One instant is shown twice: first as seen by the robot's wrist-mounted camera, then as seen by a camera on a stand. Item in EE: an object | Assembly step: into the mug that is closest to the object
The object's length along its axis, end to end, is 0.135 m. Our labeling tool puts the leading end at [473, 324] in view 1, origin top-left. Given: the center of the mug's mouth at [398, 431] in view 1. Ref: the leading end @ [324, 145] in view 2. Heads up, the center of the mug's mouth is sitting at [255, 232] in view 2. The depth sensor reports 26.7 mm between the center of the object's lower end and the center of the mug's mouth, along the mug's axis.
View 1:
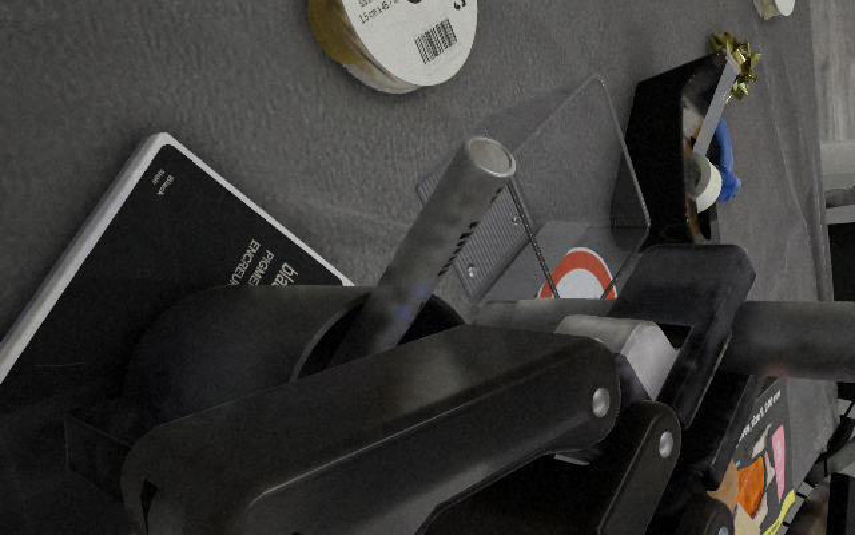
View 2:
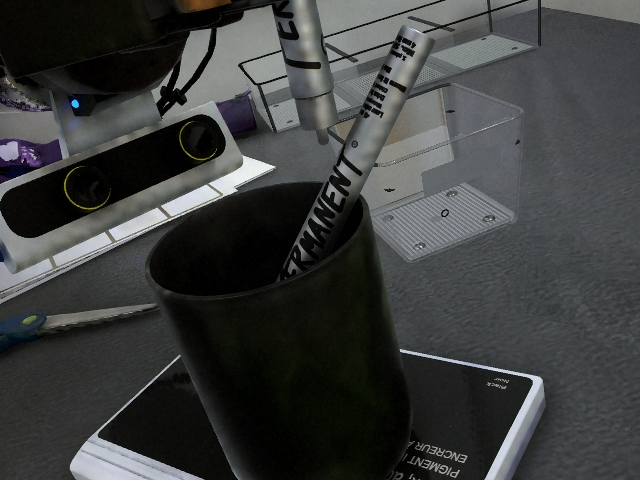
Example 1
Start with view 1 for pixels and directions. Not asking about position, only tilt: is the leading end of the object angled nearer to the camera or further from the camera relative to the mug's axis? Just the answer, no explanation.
Further

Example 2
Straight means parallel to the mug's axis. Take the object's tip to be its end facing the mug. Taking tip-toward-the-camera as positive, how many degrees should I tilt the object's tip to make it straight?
4.1 degrees

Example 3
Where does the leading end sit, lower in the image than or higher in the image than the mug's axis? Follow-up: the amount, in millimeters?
Higher, 31 mm

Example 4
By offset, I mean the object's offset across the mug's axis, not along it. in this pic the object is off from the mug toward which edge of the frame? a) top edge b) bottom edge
a

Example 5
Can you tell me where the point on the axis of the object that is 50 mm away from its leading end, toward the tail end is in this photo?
[648, 332]

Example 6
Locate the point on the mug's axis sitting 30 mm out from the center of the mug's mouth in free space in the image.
[479, 452]

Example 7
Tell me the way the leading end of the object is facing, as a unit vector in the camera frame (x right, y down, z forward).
[-0.66, 0.03, 0.75]

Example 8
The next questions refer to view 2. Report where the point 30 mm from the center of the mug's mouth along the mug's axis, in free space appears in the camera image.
[230, 155]

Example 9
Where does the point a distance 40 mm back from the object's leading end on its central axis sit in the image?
[297, 22]

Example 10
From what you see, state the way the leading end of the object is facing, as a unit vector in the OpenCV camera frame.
[0.21, 0.89, 0.40]

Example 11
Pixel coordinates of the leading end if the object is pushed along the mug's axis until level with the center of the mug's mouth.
[342, 215]

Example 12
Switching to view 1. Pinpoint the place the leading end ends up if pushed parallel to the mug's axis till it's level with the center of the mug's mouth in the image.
[401, 318]
